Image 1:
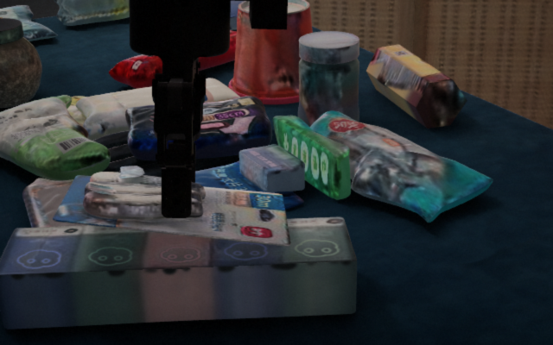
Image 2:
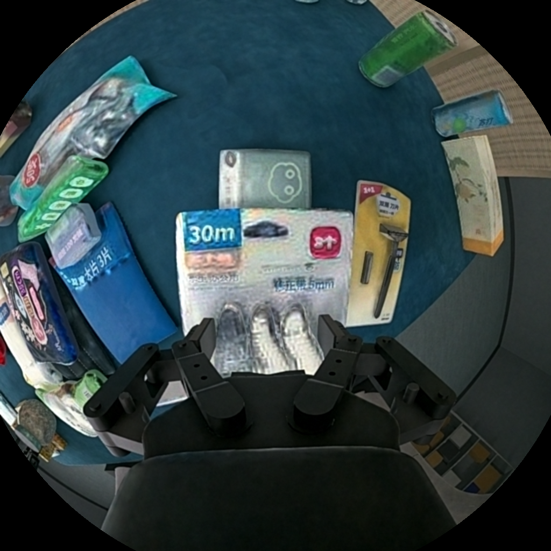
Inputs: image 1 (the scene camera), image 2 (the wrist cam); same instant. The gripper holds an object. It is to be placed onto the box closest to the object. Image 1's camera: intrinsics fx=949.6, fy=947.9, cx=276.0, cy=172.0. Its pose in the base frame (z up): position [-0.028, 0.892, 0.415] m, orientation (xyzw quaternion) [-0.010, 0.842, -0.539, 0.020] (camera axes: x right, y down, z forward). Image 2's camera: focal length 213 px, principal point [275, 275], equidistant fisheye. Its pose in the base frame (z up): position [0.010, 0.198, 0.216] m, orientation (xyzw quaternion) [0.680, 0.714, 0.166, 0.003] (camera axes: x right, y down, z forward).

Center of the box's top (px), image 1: [178, 243]
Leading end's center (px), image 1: [175, 208]
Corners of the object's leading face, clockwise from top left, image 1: [76, 176], [282, 195], [291, 246], [47, 224]
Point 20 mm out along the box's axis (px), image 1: [176, 221]
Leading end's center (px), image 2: [267, 329]
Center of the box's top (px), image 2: [267, 312]
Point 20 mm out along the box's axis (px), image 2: [272, 322]
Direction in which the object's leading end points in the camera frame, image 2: [-0.06, -0.11, 0.99]
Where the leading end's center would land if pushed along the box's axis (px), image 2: [261, 313]
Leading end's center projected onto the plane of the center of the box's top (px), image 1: [177, 240]
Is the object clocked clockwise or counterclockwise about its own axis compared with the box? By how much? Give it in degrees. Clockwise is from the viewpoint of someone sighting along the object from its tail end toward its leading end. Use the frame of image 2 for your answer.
0°
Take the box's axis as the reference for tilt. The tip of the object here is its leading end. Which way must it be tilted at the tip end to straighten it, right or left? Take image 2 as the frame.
left
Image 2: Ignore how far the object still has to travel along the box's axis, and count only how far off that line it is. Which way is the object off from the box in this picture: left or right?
left
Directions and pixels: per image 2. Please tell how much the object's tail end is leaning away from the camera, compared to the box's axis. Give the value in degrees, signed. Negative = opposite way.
-11
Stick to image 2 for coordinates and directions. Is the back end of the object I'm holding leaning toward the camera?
Yes.
